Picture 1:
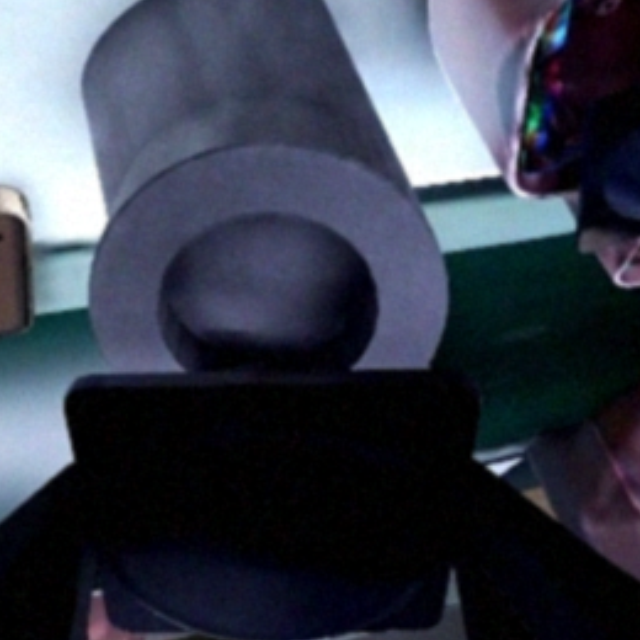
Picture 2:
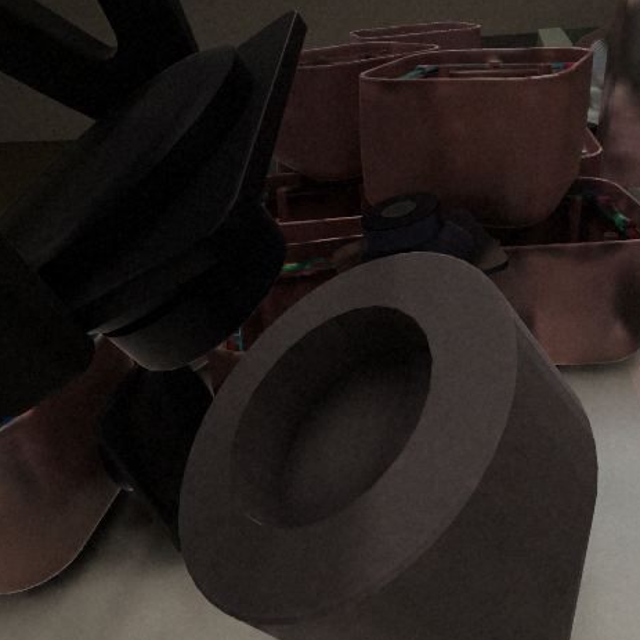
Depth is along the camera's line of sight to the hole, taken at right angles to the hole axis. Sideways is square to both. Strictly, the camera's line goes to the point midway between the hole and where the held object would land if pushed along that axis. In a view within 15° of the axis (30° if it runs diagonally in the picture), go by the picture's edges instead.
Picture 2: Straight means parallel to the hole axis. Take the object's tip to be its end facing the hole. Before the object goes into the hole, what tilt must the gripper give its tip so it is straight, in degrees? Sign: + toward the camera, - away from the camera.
+2.8°
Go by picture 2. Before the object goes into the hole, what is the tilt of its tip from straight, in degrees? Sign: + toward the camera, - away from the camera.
-2.8°
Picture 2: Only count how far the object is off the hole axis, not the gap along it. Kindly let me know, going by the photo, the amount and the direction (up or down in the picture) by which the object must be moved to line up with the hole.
Down, 2.1 mm
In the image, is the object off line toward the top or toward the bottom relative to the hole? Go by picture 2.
Toward the top
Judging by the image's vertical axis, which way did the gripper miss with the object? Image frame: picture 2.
Up
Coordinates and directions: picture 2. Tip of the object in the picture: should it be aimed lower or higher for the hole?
higher
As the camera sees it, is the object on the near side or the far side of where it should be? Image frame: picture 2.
the near side
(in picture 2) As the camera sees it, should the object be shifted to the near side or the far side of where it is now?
the far side
